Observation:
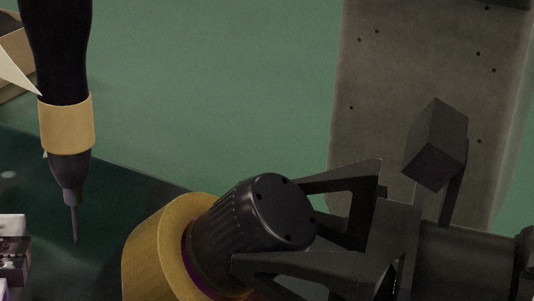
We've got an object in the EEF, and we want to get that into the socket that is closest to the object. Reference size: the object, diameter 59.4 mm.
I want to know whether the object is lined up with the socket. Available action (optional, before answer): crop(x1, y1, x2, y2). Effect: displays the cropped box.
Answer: crop(130, 101, 330, 301)
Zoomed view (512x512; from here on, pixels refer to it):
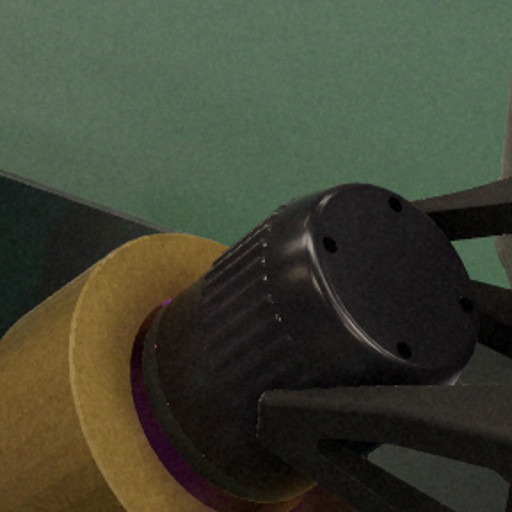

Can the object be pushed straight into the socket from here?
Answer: No. Tilt the object's rear end 3° down in the image, pivoting on its leading end. Shift the object 0.6 mm down in the image and 1.2 mm closer to the camera. Then slide it straight in.

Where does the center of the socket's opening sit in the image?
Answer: (227, 405)

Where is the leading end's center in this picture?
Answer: (234, 397)

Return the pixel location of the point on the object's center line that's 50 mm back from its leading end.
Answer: (361, 304)

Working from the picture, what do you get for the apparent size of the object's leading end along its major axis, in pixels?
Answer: 232 px

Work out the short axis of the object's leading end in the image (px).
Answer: 159 px

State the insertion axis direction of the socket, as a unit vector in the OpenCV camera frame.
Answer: [-0.66, 0.47, 0.59]

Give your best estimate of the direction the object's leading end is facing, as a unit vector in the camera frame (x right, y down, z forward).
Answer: [-0.62, 0.51, 0.59]

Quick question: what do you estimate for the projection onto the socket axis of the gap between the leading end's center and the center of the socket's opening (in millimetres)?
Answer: 2.2 mm

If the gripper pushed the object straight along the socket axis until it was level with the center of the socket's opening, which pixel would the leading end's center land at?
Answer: (229, 401)

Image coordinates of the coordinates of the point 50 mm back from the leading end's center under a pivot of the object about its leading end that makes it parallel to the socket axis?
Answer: (369, 313)
